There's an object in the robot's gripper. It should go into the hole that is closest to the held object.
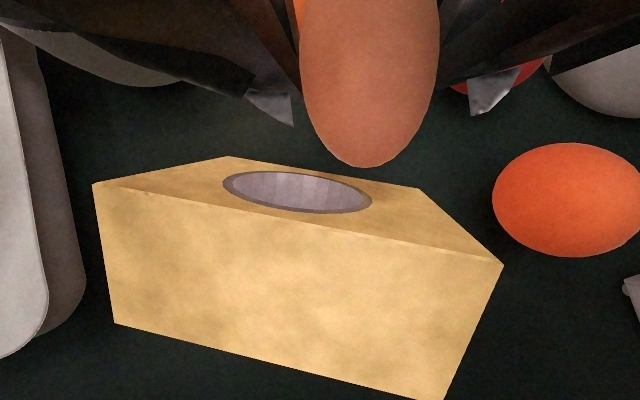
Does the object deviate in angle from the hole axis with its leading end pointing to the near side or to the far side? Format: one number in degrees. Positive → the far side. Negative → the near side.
-2

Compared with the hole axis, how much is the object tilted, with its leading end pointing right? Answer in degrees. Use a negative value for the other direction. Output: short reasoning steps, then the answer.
Leading end at [366, 167]
30 mm back along its center line: [365, 69]
If it were straight, that would be at [387, 69]
The difference has a component of 21.1 px left
At about 3.33 px/mm, that's 21.1 / 3.33 = 6.3 mm
Its back end leans asin(6.3 / 30) = 12° that way, so its leading end points right
Final answer: 12

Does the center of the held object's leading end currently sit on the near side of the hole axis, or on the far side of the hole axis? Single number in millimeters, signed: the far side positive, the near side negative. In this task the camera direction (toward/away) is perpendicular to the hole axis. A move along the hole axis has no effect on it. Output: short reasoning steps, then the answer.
Leading end at [366, 167], hole at [299, 187]
Gap along the axis ≈ 9.8 mm
Pushed straight in, it lands at [360, 195]
Its miss has a component of 1.8 px to the far side
Scale that way ≈ 0.75 px/mm
Offset = 1.8 / 0.75 = 2.4 mm
Final answer: 2.4

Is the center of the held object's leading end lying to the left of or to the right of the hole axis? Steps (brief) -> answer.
Leading end at [366, 167], hole at [299, 187]
Gap along the axis ≈ 9.8 mm
Pushed straight in, it lands at [360, 195]
Its miss has a component of 61.3 px right
Scale that way ≈ 2.87 px/mm
Offset = 61.3 / 2.87 = 21.4 mm
Final answer: right

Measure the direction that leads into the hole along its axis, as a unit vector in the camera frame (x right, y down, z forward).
[-0.14, 0.94, 0.30]

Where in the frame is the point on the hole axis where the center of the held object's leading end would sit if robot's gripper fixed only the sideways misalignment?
[303, 158]
